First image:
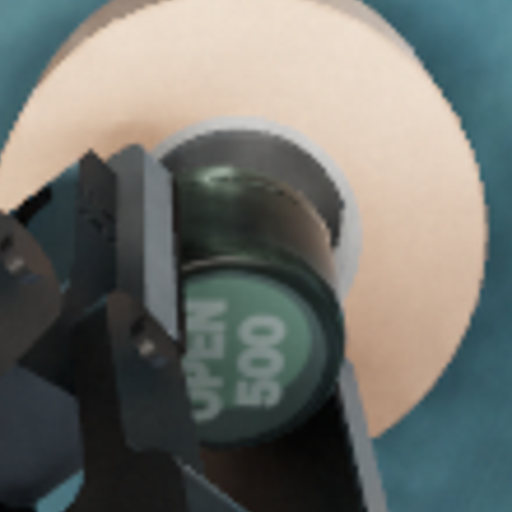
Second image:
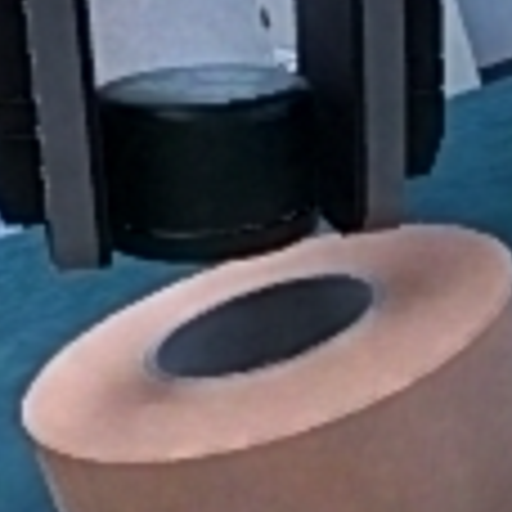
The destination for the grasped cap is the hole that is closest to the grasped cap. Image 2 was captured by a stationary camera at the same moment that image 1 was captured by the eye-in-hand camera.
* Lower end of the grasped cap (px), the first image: [218, 264]
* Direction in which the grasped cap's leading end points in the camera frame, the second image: [0.10, 0.97, 0.23]
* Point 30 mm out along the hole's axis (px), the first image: [241, 317]
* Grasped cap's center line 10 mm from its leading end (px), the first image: [221, 311]
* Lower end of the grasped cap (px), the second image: [207, 224]

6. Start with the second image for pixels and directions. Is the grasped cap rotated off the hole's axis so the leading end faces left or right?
Left

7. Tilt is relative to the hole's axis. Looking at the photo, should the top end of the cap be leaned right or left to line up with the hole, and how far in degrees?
Left, 15°
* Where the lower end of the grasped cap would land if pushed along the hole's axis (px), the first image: [217, 225]
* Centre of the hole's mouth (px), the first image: [237, 238]

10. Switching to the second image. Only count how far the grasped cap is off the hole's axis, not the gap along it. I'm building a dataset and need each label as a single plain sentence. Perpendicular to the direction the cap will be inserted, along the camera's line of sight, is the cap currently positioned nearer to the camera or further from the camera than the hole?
It is positioned nearer to the camera.

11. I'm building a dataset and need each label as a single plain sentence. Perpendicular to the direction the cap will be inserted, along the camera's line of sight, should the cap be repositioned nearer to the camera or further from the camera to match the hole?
It should be repositioned further from the camera.
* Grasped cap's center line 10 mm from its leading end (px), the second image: [203, 150]
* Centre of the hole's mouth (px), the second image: [263, 323]
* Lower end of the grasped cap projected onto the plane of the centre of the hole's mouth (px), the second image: [243, 333]

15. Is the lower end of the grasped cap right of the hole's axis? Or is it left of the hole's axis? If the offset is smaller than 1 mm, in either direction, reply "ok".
Left

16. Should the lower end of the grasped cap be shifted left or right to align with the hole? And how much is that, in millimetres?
3.0 mm right
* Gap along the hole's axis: 16.0 mm

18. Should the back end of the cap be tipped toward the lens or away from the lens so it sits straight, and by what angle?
Away from the lens, 6°

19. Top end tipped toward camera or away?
toward

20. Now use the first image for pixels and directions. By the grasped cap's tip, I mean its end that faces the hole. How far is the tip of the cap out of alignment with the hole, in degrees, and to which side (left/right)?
2 degrees, left

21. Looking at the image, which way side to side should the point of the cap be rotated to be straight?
Right
